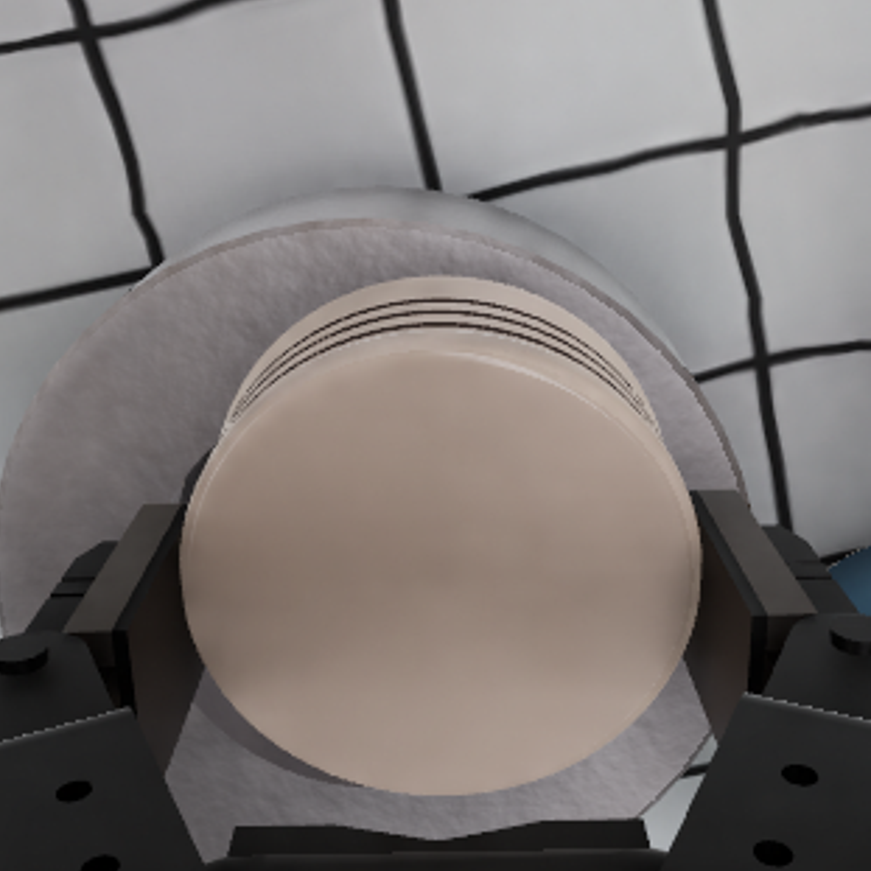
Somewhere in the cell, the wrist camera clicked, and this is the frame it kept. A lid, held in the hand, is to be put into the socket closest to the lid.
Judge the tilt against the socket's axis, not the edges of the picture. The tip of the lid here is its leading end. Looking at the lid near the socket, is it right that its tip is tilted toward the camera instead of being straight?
Yes
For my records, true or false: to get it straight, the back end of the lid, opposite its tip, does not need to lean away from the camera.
True
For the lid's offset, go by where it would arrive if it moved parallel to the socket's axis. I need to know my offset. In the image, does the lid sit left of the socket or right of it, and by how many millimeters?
Right of it, 8.3 mm
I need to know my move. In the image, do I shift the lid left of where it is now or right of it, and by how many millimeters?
Left of it, 8.3 mm
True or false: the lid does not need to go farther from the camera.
False
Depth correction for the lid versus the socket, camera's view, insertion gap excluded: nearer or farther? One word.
farther
